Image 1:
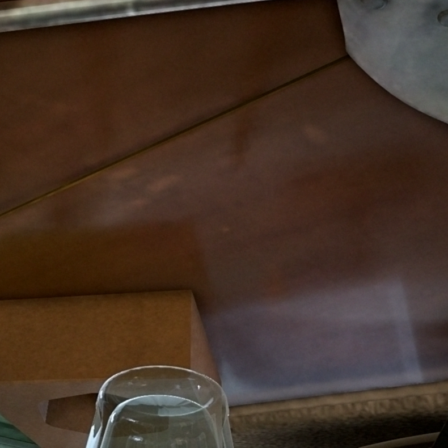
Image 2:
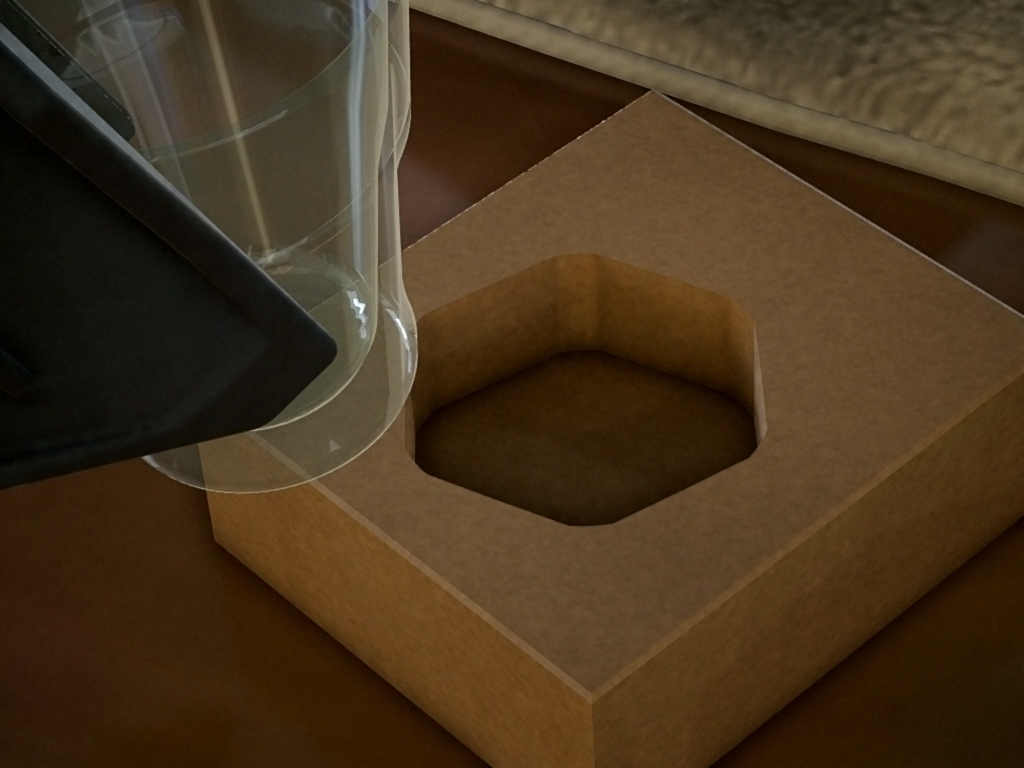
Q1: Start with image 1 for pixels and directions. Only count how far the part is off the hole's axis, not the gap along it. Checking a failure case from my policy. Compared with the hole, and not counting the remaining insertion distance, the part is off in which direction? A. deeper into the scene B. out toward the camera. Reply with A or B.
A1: B
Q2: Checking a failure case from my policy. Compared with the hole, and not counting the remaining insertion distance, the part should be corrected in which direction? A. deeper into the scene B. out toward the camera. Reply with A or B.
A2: A
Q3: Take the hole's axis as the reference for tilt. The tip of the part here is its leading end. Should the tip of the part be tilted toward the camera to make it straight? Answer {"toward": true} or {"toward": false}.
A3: {"toward": true}
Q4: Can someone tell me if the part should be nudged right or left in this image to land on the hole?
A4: It should be nudged left.
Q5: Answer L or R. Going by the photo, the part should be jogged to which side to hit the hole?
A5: L
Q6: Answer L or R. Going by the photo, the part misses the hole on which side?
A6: R
